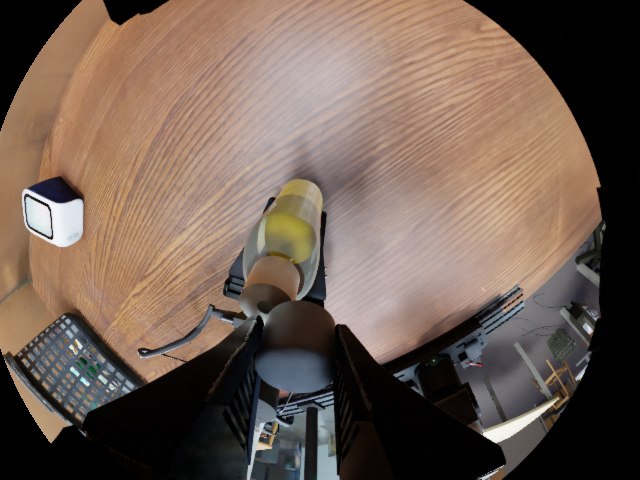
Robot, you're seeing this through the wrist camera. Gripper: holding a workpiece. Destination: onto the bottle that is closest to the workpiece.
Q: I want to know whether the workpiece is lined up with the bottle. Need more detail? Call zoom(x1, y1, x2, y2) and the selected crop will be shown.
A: zoom(220, 260, 410, 450)
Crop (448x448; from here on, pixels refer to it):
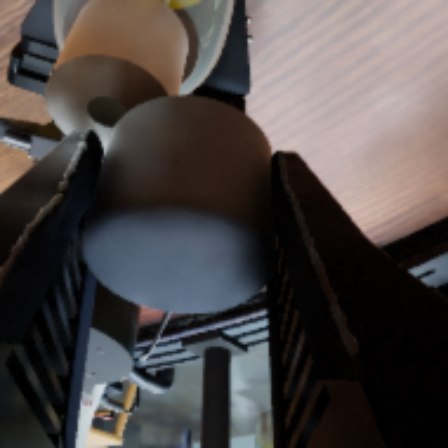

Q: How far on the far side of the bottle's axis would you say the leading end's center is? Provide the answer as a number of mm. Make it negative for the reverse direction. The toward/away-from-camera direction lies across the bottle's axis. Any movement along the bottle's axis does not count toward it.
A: 3.9

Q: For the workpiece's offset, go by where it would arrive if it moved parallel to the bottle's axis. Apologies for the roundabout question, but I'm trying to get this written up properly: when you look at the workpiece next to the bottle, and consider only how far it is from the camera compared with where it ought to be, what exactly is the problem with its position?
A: It's too far from the camera

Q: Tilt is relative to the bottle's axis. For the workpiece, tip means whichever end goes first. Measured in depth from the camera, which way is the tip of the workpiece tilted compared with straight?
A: Away from the camera

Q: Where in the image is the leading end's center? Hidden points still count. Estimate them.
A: (189, 161)

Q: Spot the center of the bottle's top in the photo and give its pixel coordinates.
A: (107, 111)

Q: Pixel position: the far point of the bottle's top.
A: (100, 156)

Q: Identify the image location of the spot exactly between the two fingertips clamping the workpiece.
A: (188, 171)

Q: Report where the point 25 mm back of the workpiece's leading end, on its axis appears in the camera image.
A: (177, 261)

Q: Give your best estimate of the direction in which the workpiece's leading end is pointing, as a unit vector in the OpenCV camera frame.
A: [0.01, -0.35, 0.94]

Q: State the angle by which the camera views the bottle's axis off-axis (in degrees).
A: 43 degrees

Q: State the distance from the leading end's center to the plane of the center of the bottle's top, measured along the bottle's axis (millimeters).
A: 4.4 mm

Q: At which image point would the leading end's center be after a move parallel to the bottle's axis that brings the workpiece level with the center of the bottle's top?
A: (191, 145)

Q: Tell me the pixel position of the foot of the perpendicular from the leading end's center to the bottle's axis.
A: (102, 126)
